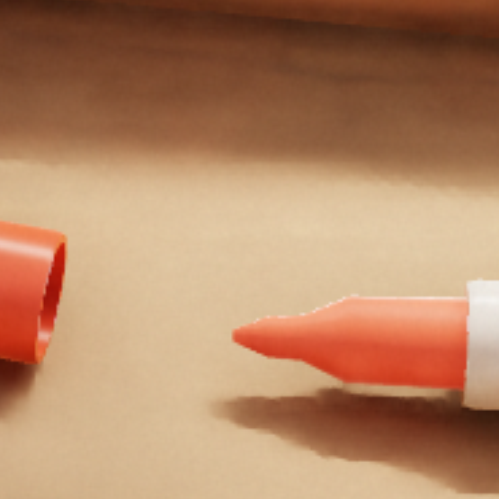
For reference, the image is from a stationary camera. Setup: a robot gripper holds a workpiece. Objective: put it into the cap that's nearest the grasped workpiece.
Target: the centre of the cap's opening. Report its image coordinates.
(51, 298)
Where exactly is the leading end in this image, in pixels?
(232, 335)
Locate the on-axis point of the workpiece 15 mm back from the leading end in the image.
(405, 341)
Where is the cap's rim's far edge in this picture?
(59, 300)
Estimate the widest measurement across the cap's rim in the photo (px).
115 px
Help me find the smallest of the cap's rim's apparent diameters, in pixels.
15 px
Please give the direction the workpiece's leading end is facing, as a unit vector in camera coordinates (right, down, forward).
[-1.00, -0.04, -0.05]
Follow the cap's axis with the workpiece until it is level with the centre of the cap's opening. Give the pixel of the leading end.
(51, 299)
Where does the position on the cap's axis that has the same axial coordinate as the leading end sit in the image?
(232, 334)
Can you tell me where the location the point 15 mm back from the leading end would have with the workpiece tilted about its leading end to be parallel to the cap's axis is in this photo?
(402, 369)
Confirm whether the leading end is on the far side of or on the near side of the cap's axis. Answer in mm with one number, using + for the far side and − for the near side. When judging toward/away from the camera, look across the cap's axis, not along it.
0
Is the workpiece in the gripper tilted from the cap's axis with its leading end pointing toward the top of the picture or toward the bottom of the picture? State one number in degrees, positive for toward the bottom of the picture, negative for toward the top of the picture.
9.2
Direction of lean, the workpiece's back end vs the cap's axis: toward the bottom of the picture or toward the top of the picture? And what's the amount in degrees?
up, 9.2 degrees
